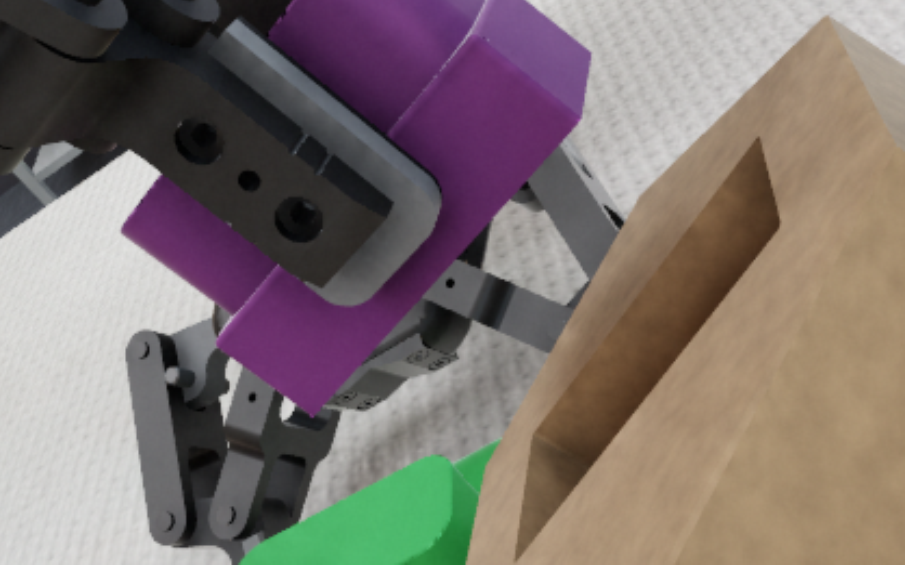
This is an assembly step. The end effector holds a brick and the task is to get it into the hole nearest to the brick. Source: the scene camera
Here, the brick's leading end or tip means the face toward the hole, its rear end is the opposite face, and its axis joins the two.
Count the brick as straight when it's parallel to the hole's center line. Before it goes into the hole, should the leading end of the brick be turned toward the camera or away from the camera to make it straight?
toward

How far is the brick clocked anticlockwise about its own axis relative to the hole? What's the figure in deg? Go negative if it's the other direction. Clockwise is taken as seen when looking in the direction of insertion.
-1

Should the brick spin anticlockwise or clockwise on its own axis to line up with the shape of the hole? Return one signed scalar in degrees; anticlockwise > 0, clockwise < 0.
1

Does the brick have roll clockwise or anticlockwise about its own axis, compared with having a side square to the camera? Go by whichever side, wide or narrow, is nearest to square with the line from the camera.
clockwise

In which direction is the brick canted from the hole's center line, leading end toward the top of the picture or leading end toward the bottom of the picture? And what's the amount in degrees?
6° down

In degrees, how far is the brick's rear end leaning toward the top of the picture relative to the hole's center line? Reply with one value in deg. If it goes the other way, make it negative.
6
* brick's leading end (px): (454, 232)
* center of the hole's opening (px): (639, 344)
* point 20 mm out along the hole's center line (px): (529, 278)
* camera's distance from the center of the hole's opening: 20.3 cm
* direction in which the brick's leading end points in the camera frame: [0.78, 0.61, 0.14]
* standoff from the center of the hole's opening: 33.5 mm
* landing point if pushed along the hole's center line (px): (639, 344)
